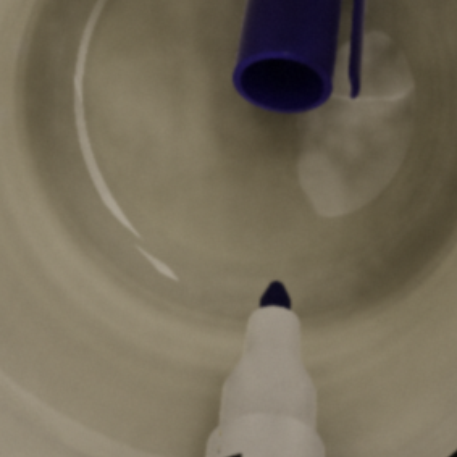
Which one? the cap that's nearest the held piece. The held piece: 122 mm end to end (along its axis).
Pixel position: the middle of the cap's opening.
(282, 84)

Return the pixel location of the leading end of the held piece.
(276, 283)

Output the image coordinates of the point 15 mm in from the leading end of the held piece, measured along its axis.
(271, 366)

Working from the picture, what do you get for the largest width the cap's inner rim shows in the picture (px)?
85 px

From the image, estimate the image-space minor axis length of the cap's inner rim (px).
50 px

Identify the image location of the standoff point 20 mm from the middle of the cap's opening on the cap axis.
(266, 192)

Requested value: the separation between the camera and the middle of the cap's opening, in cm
22.3 cm

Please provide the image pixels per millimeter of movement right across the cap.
6.4

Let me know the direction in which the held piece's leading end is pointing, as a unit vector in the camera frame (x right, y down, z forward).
[0.02, -0.61, 0.79]

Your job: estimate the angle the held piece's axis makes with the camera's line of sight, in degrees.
48 degrees

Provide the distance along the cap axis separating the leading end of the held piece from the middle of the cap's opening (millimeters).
32.9 mm

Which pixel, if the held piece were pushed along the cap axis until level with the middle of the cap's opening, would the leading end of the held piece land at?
(300, 99)

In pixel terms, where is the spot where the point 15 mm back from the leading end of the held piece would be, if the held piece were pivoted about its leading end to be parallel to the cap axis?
(263, 379)

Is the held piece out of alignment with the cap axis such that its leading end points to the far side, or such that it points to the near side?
Far side

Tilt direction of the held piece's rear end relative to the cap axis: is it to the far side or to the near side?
Near side

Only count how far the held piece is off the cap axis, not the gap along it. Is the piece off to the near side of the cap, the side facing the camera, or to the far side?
far

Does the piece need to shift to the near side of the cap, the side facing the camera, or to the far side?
near
